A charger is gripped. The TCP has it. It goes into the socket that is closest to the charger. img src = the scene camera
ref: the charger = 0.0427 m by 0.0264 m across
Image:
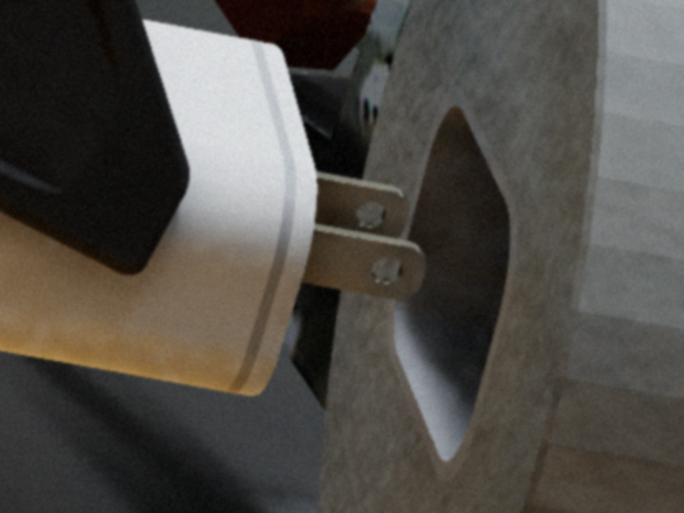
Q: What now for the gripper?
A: Turn the charger 6.0° anticlockwise, as seen from its tail end. Move the charger 2.9 mm toward the bottom of the picture. Then guide it straight in.
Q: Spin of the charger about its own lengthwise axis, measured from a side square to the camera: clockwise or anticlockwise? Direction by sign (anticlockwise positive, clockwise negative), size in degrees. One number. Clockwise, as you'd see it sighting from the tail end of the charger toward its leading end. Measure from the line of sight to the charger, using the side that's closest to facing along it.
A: -25.3
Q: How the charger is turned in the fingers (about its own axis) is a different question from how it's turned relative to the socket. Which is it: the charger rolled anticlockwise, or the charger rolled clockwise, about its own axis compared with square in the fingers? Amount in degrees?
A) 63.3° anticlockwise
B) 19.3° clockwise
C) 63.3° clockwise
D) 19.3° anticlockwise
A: B
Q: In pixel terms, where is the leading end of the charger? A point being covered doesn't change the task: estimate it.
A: x=414, y=246
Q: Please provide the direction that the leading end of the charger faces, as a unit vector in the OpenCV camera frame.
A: [0.97, 0.18, 0.16]
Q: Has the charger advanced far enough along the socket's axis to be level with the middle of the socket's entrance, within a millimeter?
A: No
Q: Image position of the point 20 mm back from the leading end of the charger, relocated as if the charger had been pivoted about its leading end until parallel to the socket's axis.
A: x=230, y=213
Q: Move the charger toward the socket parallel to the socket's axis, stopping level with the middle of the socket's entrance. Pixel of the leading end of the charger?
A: x=455, y=253
